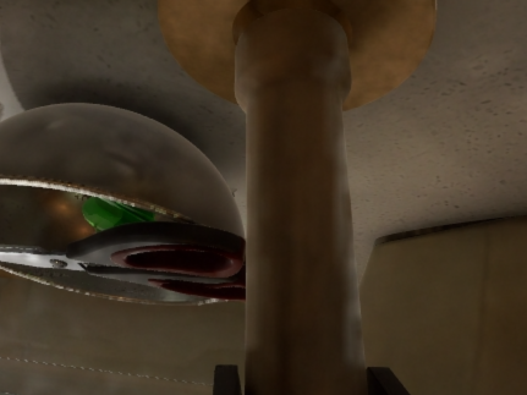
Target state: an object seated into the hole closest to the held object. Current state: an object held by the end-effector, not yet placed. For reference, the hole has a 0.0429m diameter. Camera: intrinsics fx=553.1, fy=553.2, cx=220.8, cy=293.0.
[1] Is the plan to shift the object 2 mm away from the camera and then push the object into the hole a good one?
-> Not yet. That move goes the wrong way. Swing the object's back end 8° left, pivoting on its leading end. Move the object 2 mm toward the camera. Then slide it straight in.
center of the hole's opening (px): [291, 37]
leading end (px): [290, 47]
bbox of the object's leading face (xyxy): [235, 5, 346, 83]
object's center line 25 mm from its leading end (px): [293, 106]
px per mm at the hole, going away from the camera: 2.0
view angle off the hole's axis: 49°
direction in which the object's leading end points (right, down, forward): [0.00, -0.95, 0.30]
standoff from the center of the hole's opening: 3 mm
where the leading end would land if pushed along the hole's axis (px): [291, 41]
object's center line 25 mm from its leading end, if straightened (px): [282, 107]
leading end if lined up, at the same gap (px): [290, 43]
